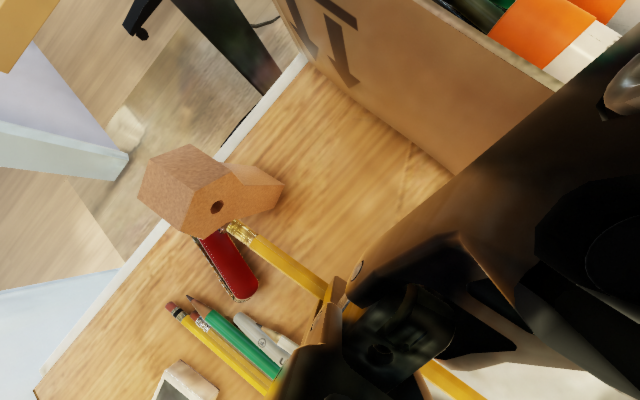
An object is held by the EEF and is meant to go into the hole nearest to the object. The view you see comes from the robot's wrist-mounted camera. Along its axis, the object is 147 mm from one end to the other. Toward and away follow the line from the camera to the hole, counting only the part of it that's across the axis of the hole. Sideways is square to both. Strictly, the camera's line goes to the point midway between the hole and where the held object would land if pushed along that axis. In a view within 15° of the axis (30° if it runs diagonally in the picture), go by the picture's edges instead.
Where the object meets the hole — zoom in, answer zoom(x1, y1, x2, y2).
zoom(150, 140, 300, 290)
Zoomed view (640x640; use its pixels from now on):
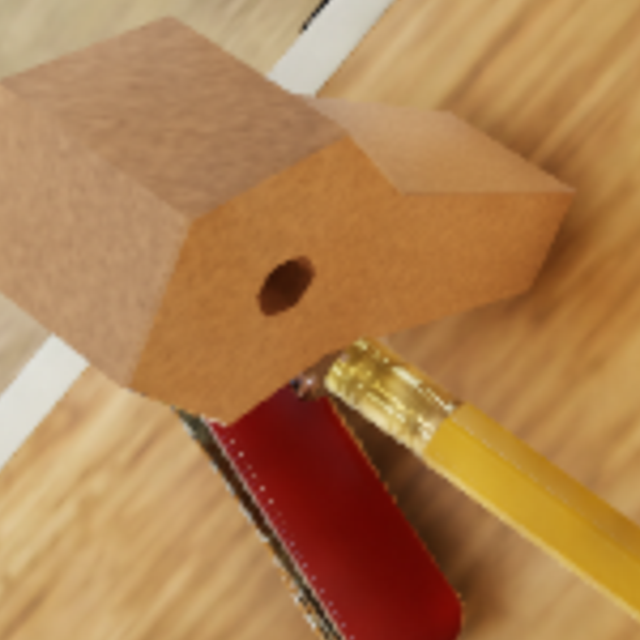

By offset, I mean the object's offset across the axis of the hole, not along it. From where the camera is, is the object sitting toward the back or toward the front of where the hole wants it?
front

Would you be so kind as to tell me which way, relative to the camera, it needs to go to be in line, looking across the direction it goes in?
Away from the camera

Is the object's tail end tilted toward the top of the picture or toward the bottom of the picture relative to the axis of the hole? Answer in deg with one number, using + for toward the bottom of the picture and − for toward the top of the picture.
0

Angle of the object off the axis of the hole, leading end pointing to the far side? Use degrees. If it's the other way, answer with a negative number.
-6
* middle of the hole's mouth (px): (286, 286)
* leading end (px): (350, 361)
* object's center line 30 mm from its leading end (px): (570, 522)
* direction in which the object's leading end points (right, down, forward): [-0.82, -0.55, 0.15]
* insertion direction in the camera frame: [-0.83, -0.51, 0.24]
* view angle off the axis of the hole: 58°
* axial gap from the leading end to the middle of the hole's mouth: 16.1 mm
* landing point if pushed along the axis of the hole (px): (245, 285)
